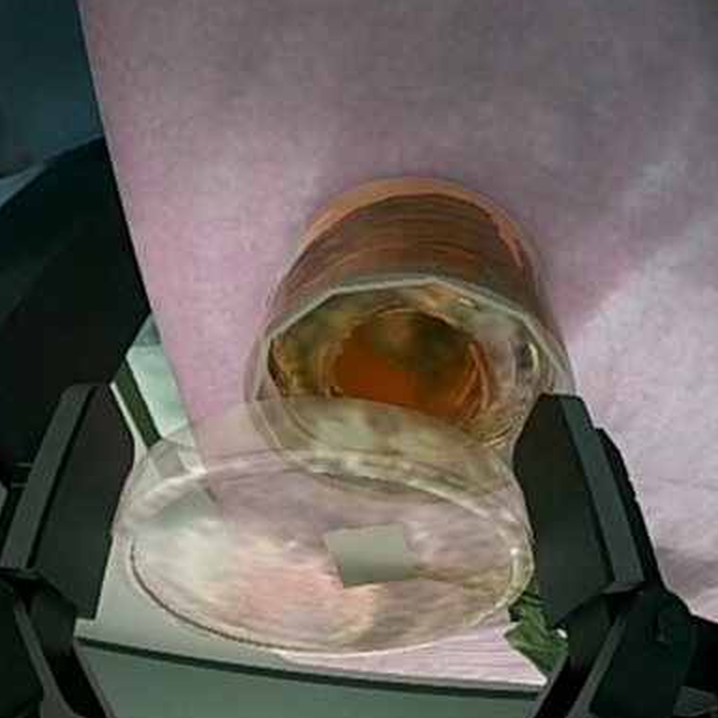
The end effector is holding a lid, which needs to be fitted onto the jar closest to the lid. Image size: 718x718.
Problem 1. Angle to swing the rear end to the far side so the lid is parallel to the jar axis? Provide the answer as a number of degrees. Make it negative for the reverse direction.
4
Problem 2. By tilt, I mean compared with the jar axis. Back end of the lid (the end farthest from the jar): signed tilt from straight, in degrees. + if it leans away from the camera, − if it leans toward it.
-4°
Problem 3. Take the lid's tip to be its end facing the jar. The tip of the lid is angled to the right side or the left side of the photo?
It is angled to the left side.
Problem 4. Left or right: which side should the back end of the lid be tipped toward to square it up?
Left
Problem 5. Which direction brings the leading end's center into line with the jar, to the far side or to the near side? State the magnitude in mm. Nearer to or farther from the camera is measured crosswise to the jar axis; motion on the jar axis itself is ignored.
Near side, 4.1 mm
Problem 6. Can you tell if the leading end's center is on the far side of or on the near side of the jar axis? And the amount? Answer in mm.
Far side, 4.1 mm
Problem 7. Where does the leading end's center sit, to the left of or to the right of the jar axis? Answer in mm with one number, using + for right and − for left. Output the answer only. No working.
-16.9
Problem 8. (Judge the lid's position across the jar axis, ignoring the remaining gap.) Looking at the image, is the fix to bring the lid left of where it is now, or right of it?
The fix is to bring it right.
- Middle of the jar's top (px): (408, 412)
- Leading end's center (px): (322, 547)
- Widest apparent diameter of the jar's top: 314 px
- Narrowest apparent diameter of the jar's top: 219 px
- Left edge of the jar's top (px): (252, 399)
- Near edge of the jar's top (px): (431, 279)
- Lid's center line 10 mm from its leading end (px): (321, 589)
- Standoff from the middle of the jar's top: 38.2 mm
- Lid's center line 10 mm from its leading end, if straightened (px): (316, 590)
